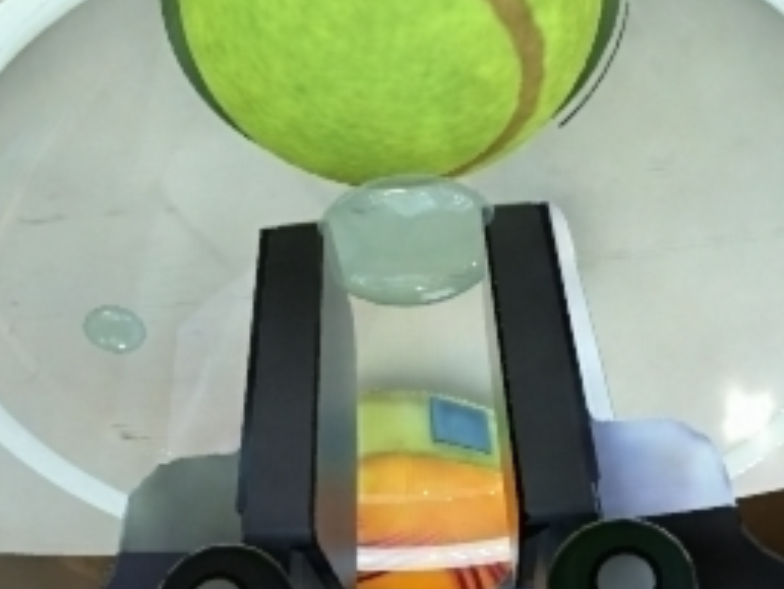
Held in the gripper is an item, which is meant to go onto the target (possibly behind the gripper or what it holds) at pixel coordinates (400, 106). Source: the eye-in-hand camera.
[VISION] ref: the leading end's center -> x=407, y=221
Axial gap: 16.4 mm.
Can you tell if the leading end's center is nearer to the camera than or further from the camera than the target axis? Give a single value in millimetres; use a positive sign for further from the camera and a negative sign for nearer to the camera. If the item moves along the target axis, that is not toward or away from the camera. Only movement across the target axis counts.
3.7
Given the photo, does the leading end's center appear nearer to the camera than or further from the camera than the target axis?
Further
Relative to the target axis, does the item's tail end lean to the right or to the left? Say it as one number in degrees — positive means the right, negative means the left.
-1
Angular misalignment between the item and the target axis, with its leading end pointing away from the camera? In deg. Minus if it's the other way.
-8
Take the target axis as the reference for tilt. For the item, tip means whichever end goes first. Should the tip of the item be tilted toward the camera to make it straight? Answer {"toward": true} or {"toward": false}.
{"toward": false}
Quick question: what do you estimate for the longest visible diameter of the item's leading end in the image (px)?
178 px
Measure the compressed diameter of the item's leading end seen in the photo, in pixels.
106 px
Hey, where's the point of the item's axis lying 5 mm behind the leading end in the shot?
x=410, y=258
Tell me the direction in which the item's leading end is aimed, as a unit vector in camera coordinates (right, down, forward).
[-0.05, -0.78, 0.62]
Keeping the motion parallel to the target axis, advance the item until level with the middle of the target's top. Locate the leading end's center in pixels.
x=400, y=129
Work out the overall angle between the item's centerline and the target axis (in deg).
8 degrees
